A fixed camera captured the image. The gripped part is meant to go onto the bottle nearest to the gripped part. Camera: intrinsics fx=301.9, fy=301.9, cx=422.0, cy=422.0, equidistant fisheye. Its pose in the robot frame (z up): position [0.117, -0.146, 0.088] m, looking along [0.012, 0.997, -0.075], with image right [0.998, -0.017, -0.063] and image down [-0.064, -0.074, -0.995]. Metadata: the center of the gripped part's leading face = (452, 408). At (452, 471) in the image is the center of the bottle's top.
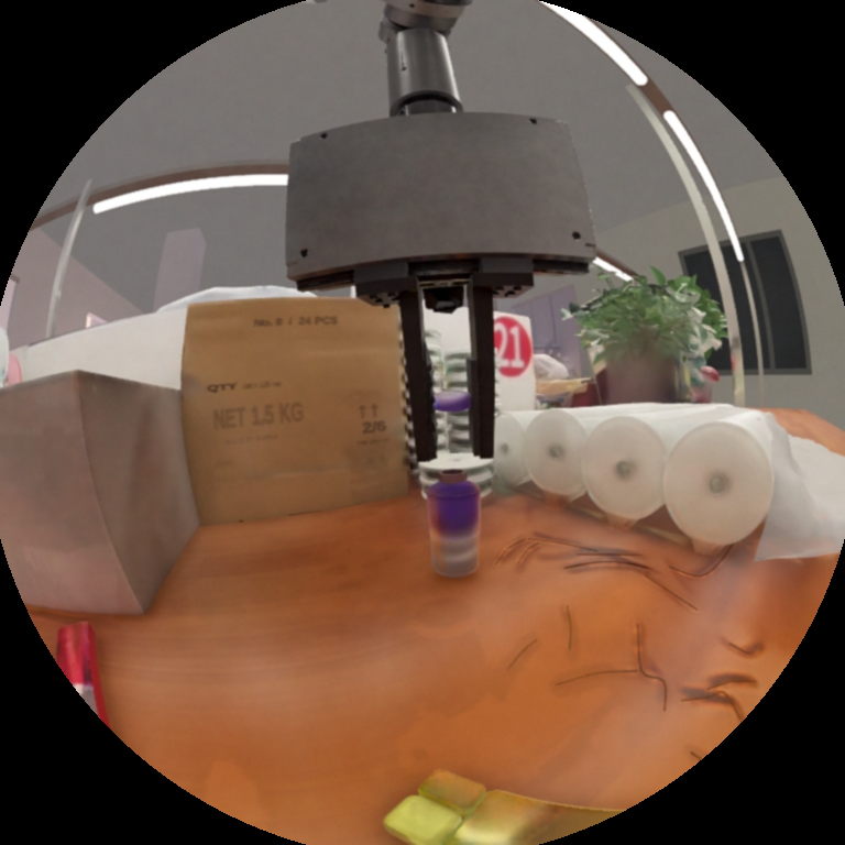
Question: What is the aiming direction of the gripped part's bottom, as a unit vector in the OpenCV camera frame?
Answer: [0.08, 0.95, 0.30]
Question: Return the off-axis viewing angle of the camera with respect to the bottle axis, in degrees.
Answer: 76°
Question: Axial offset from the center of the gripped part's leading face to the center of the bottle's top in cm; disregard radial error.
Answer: 2.97 cm
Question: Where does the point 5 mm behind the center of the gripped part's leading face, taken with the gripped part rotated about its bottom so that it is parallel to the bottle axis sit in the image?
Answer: (451, 397)
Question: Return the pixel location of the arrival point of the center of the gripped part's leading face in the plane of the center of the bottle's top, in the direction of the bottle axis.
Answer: (455, 468)
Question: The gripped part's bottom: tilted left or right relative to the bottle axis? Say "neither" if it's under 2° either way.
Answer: neither
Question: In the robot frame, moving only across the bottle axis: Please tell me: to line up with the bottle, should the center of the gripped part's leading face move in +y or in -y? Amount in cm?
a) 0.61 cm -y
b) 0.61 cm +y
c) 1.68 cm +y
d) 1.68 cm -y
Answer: a
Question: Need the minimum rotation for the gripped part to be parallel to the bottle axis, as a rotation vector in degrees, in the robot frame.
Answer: [-13, 1, 0]
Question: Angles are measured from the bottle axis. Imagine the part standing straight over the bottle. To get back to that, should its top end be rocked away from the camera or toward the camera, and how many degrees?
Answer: Away from the camera, 13 degrees.
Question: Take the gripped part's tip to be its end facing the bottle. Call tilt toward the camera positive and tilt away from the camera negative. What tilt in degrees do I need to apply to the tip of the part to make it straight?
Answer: +13°
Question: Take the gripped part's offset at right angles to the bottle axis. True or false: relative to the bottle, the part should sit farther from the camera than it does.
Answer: False
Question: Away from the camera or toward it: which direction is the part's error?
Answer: Away from the camera.
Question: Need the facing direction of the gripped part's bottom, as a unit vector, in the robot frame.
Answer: [0.02, 0.22, -0.97]
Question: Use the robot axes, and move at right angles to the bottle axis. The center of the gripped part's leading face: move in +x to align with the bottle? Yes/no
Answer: no
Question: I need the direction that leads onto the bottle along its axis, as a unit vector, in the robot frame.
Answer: [0.00, 0.00, -1.00]
